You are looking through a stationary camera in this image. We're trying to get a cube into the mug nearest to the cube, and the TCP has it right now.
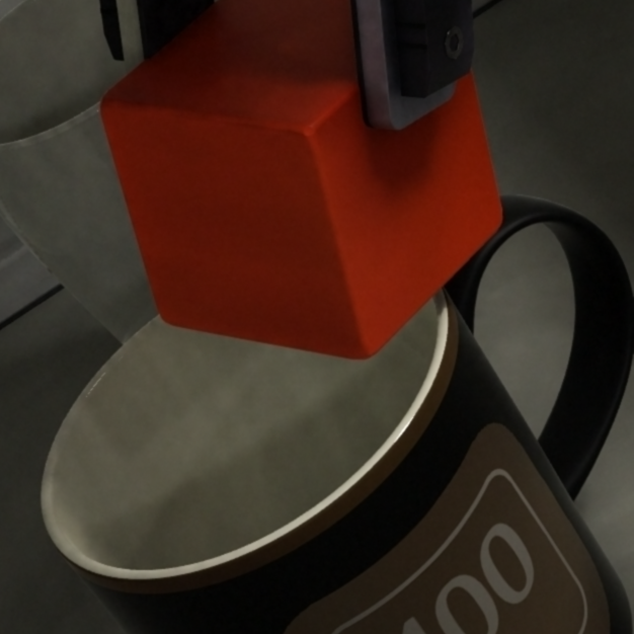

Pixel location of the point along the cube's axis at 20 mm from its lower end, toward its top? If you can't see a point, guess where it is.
x=311, y=185
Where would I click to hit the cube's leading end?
x=333, y=274
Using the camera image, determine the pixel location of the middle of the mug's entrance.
x=238, y=402
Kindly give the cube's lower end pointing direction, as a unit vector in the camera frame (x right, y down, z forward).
[0.22, 0.82, 0.52]
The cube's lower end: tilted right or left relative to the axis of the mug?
left
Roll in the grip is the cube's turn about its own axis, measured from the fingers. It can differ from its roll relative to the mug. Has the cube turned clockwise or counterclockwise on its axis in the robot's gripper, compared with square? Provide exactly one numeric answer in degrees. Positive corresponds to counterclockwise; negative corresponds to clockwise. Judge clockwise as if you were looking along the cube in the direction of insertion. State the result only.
-1
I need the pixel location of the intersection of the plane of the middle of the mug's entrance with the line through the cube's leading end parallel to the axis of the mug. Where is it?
x=364, y=321
